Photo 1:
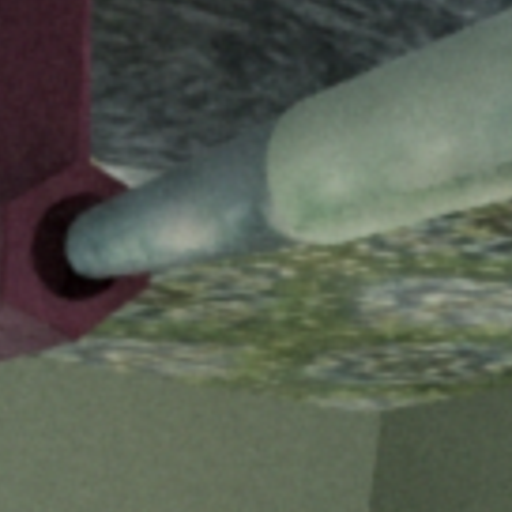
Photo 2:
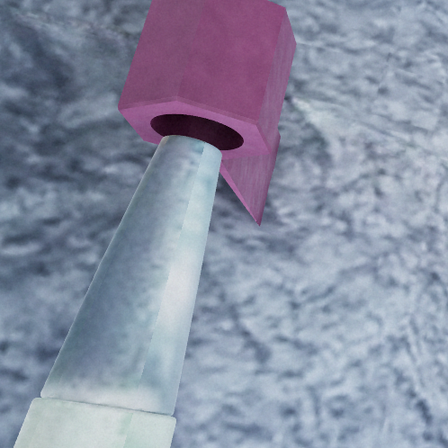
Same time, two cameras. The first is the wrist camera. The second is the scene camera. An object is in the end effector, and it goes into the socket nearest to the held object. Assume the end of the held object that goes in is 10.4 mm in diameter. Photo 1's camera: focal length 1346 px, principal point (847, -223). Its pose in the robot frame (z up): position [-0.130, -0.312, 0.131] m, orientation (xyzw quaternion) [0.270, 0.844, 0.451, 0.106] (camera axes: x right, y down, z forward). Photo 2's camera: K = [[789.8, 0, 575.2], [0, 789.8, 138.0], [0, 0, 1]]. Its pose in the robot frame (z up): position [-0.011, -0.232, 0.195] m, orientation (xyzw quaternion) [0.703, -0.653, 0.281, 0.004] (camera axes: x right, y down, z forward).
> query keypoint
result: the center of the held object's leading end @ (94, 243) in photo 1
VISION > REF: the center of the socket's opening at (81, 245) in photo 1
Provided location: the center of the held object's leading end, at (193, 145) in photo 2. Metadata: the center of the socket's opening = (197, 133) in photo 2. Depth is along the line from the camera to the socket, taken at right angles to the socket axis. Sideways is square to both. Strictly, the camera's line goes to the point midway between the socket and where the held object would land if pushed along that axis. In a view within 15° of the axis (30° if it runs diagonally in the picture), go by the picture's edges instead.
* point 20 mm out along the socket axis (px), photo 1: (197, 210)
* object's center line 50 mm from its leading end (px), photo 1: (432, 140)
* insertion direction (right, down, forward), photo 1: [-0.87, 0.33, 0.37]
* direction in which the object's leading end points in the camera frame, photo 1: [-0.90, 0.33, 0.30]
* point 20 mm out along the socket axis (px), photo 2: (160, 269)
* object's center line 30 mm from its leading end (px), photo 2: (115, 361)
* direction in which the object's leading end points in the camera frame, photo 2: [0.13, -0.90, 0.41]
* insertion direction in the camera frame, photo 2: [0.05, -0.91, 0.41]
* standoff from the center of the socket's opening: 2.1 mm
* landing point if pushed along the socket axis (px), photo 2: (196, 132)
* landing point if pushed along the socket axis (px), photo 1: (82, 247)
